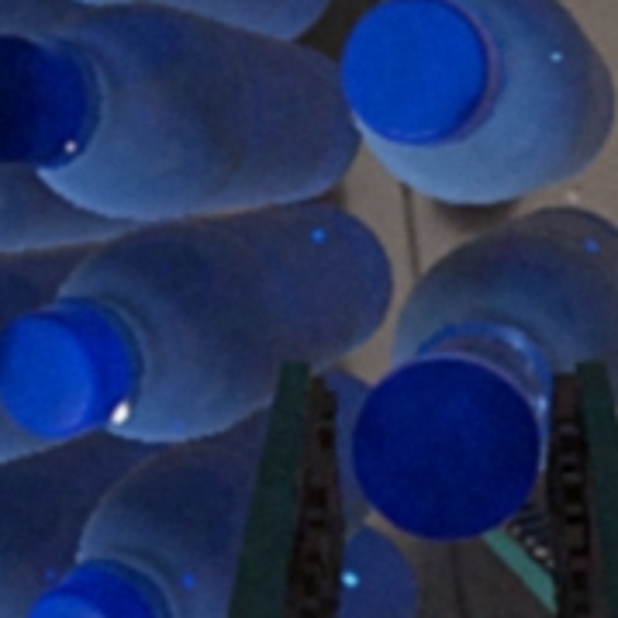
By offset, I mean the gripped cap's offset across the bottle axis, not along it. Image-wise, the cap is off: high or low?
High
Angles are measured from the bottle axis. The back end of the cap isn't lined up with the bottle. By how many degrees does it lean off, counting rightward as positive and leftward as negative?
+11°
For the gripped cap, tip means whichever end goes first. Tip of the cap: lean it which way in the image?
Right
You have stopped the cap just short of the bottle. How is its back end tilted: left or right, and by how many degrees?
Right, 11°
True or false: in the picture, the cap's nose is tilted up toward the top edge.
False
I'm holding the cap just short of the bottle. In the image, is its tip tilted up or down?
Down
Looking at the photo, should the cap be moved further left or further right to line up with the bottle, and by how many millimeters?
Further left, 2.2 mm
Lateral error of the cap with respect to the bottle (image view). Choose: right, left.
Right
